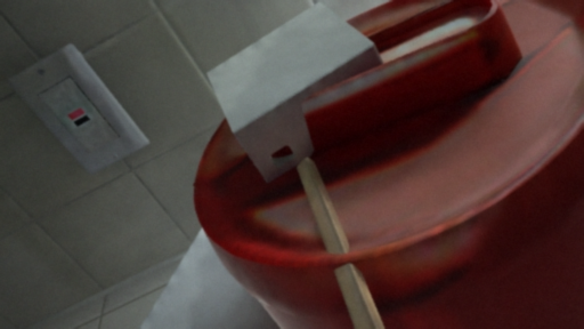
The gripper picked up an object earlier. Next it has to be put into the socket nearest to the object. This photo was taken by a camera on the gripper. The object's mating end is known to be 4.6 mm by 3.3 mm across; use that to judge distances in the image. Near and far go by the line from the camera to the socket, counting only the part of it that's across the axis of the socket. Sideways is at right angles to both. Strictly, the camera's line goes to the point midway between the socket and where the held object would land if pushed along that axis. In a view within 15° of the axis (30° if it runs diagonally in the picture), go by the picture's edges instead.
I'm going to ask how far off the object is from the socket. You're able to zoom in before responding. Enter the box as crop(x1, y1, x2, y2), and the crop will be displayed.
crop(240, 130, 370, 260)
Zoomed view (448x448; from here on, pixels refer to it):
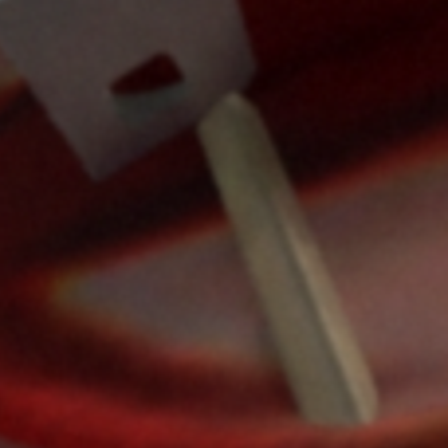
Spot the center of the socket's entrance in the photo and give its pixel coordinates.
x=148, y=89
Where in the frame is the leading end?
x=227, y=120
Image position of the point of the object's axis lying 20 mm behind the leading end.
x=283, y=261
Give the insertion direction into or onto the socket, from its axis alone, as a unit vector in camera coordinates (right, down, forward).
[-0.26, -0.45, 0.85]
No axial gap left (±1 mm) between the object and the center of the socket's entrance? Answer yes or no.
no
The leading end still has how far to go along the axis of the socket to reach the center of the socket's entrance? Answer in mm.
3.2 mm
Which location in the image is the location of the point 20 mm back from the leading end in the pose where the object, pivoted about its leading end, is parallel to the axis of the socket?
x=306, y=249
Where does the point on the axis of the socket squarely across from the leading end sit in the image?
x=158, y=107
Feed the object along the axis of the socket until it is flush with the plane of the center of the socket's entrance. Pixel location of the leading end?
x=216, y=102
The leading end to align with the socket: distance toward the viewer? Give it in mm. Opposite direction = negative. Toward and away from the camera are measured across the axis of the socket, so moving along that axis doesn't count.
4.2
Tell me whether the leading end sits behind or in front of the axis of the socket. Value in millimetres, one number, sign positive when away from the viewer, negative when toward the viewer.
4.2
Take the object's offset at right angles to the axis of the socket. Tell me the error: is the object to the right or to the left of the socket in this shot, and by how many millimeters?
To the right, 4.1 millimeters
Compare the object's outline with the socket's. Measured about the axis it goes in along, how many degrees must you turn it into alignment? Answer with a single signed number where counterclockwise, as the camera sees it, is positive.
-17 degrees
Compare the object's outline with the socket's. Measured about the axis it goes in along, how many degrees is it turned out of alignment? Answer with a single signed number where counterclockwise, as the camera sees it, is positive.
+17 degrees
